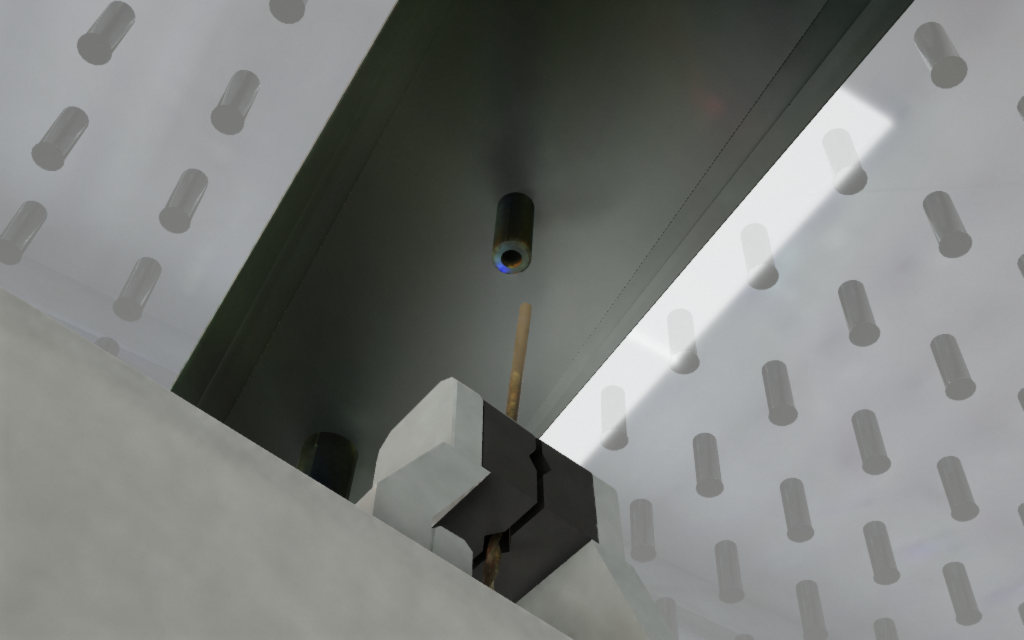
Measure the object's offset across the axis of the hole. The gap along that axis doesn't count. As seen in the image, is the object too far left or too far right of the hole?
Too far right

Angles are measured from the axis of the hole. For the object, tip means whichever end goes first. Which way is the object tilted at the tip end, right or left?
Right

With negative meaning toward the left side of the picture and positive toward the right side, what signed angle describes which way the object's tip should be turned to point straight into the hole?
-2.3°

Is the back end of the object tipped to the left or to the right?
left

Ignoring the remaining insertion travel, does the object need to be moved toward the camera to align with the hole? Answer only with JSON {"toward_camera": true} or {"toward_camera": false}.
{"toward_camera": true}

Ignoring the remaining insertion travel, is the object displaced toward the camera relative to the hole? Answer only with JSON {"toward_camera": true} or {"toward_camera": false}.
{"toward_camera": false}

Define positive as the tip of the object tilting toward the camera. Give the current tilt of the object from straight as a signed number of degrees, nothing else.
2.1
